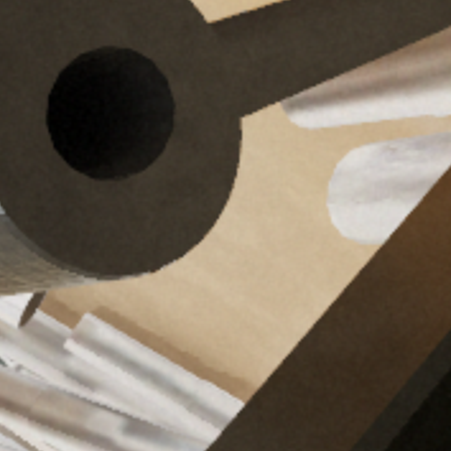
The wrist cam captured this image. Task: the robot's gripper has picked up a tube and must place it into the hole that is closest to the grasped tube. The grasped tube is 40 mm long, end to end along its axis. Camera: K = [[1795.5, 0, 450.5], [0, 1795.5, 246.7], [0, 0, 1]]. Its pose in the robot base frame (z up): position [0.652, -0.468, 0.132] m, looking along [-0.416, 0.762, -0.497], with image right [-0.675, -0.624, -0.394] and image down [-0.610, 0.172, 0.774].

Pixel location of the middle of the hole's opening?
(112, 113)

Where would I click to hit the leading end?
(372, 193)

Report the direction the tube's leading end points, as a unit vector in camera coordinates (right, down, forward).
[-0.66, 0.03, 0.75]

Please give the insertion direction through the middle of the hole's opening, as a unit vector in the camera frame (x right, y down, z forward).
[-0.70, 0.09, 0.70]

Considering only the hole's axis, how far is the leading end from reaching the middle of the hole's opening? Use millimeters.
12.8 mm

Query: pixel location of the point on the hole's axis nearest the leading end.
(262, 74)

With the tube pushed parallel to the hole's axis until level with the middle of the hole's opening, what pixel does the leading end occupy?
(219, 219)

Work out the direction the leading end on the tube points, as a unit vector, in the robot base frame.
[0.12, 0.99, -0.09]

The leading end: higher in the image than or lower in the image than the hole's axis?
Lower

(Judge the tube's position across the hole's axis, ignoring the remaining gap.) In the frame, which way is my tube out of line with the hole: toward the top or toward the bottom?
bottom

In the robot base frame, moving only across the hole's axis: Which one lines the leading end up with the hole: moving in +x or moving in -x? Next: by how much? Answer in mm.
+x, 8.8 mm

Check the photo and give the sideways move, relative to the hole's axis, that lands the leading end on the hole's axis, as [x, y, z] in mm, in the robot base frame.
[8.8, -1.1, -0.2]

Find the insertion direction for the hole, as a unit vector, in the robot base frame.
[0.12, 0.99, 0.00]

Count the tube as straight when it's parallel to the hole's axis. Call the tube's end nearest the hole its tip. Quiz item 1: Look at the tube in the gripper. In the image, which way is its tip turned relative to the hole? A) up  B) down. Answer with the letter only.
A

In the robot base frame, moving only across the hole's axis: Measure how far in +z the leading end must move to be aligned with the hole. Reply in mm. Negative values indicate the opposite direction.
-0.2

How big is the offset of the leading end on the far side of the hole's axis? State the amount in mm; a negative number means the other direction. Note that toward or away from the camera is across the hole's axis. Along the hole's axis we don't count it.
5.5

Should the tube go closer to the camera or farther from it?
Closer

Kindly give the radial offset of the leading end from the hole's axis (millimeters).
8.9 mm
